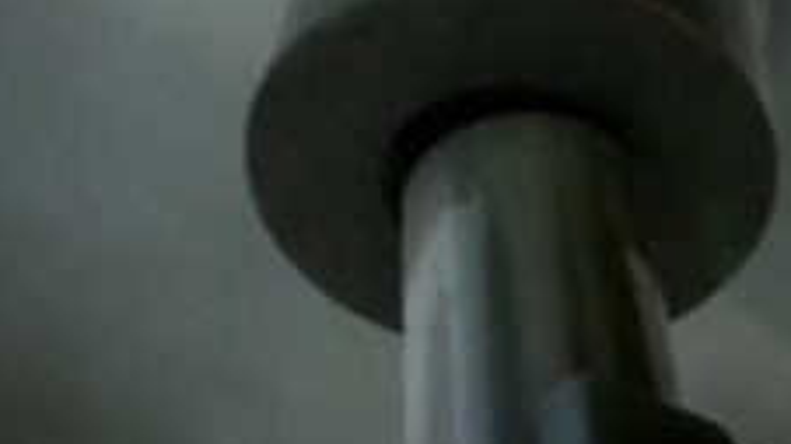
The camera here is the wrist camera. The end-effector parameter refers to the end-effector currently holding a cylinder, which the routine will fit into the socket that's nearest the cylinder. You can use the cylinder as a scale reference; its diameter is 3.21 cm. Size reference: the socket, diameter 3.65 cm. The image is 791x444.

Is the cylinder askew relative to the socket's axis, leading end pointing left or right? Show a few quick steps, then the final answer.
Leading end at [522, 199]
30 mm back along its center line: [541, 374]
If it were straight, that would be at [510, 374]
The difference has a component of 31.8 px right
At about 8.4 px/mm, that's 31.8 / 8.4 = 3.8 mm
Its rear end leans asin(3.8 / 30) = 7° that way, so its leading end points left
So: left
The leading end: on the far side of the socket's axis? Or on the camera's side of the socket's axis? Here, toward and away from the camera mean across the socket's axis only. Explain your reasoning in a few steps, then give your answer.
Leading end at [522, 199], socket at [511, 188]
Gap along the axis ≈ 3.9 mm
Pushed straight in, it lands at [524, 180]
Its miss has a component of 9.2 px towards the camera
Scale that way ≈ 5.27 px/mm
Offset = 9.2 / 5.27 = 1.7 mm
So: camera's side
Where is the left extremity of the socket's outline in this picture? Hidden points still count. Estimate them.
[379, 178]
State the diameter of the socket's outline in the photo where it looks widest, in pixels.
264
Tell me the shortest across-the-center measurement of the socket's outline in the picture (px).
191
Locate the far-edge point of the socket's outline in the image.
[505, 278]
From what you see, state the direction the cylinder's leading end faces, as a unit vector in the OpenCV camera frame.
[-0.12, -0.66, 0.74]
